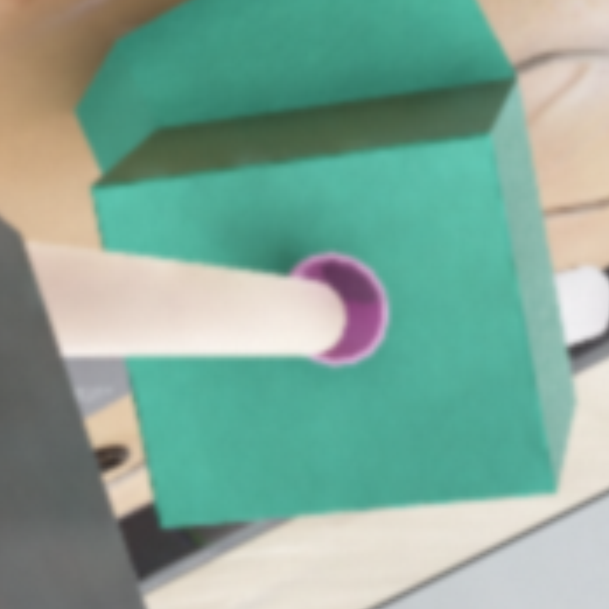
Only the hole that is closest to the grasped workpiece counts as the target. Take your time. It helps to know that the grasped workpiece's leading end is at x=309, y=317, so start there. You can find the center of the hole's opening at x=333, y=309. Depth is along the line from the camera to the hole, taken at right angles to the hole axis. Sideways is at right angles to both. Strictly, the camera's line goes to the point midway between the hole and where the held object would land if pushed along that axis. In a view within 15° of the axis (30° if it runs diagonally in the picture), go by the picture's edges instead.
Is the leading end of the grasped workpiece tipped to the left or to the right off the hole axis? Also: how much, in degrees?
11° right
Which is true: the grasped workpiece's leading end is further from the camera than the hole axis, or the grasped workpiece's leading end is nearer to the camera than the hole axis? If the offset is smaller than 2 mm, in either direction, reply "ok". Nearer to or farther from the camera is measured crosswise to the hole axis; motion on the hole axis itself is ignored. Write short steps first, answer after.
Leading end at x=309, y=317, hole at x=333, y=309
Gap along the axis ≈ 3.8 mm
Pushed straight in, it lands at x=315, y=309
Its miss has a component of 9.5 px further from the camera
Scale that way ≈ 6.34 px/mm
Offset = 9.5 / 6.34 = 1.5 mm
Answer: ok
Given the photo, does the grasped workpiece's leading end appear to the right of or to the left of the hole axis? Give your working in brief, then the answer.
Leading end at x=309, y=317, hole at x=333, y=309
Gap along the axis ≈ 3.8 mm
Pushed straight in, it lands at x=315, y=309
Its miss has a component of 16.0 px to the left
Scale that way ≈ 6.84 px/mm
Offset = 16.0 / 6.84 = 2.3 mm
Answer: Left
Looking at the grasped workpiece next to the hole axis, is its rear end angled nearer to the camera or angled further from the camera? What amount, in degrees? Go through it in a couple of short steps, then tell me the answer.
Leading end at x=309, y=317
50 mm back along its center line: x=212, y=322
If it were straight, that would be at x=230, y=445
The difference has a component of 86.6 px nearer to the camera
At about 7.46 px/mm, that's 86.6 / 7.46 = 11.6 mm
Its rear end leans asin(11.6 / 50) = 13° that way, so its leading end points further from the camera
Answer: 13° nearer
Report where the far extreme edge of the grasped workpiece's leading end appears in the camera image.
x=289, y=348
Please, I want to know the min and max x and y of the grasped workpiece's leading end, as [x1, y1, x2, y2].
[274, 279, 346, 355]
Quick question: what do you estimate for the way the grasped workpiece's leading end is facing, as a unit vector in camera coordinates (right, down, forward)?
[0.30, 0.15, 0.94]
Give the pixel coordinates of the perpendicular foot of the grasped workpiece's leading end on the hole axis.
x=328, y=317
